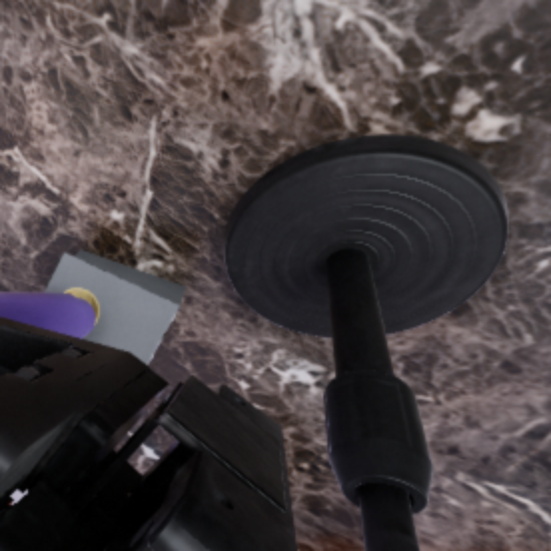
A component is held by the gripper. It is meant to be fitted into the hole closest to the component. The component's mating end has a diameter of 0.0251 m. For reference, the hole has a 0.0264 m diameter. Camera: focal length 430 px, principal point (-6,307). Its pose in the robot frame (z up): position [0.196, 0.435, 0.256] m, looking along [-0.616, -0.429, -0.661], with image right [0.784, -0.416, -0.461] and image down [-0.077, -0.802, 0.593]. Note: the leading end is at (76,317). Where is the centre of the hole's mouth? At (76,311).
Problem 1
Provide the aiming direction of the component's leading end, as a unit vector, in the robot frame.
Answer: [-0.08, -0.56, -0.83]
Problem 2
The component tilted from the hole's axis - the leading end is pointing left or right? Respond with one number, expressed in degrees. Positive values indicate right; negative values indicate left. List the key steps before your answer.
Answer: Leading end at (76,317)
30 mm back along its center line: (55,321)
If it were straight, that would be at (64,315)
The difference has a component of 10.1 px left
At about 1.81 px/mm, that's 10.1 / 1.81 = 5.6 mm
Its back end leans asin(5.6 / 30) = 11° that way, so its leading end points right
Answer: 11
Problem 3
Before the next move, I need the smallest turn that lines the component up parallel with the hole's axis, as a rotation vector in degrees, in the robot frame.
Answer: [-5, 9, -6]
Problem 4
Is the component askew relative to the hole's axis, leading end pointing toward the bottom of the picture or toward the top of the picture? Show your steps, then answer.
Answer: Leading end at (76,317)
30 mm back along its center line: (55,321)
If it were straight, that would be at (64,315)
The difference has a component of 5.6 px toward the bottom of the picture
At about 1.85 px/mm, that's 5.6 / 1.85 = 3.0 mm
Its back end leans asin(3.0 / 30) = 6° that way, so its leading end points toward the top of the picture
Answer: Up
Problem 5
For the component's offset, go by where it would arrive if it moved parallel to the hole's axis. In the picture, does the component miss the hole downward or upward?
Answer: It misses downward in the picture.
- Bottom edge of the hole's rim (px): (76,332)
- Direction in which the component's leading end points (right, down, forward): [0.55, -0.04, 0.83]
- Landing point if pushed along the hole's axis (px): (79,318)
